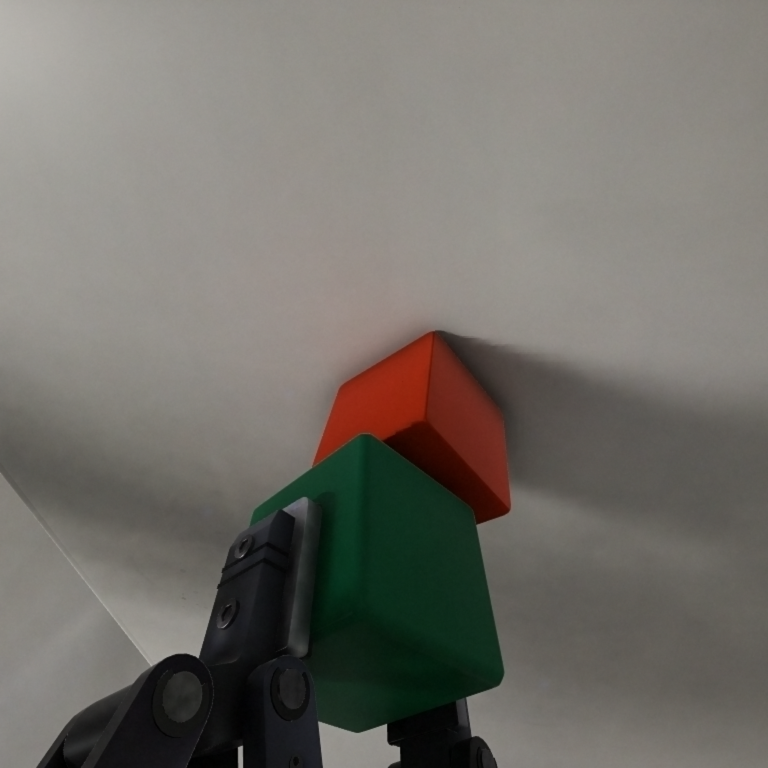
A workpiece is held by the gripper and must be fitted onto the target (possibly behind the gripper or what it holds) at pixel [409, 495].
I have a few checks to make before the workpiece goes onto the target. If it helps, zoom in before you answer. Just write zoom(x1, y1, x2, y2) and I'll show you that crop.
zoom(160, 340, 580, 760)
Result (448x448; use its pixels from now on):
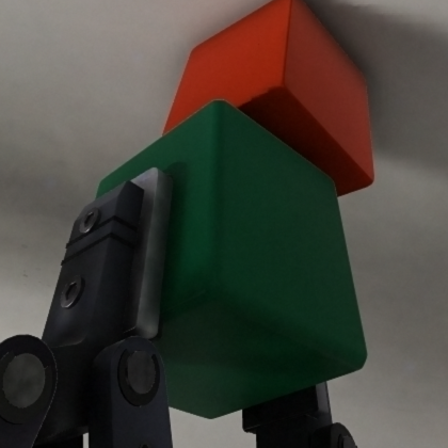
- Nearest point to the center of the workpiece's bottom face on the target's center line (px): [263, 189]
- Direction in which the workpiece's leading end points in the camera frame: [-0.02, -0.61, 0.79]
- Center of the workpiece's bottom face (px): [217, 178]
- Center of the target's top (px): [265, 165]
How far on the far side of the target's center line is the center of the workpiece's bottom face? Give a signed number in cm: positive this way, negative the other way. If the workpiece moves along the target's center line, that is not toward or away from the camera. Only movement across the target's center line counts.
-0.16
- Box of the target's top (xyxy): [156, 83, 377, 227]
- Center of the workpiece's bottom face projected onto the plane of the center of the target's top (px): [222, 154]
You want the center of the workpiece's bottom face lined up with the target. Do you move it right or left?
Right
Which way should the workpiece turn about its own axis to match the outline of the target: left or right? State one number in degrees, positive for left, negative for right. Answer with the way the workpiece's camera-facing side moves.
-4
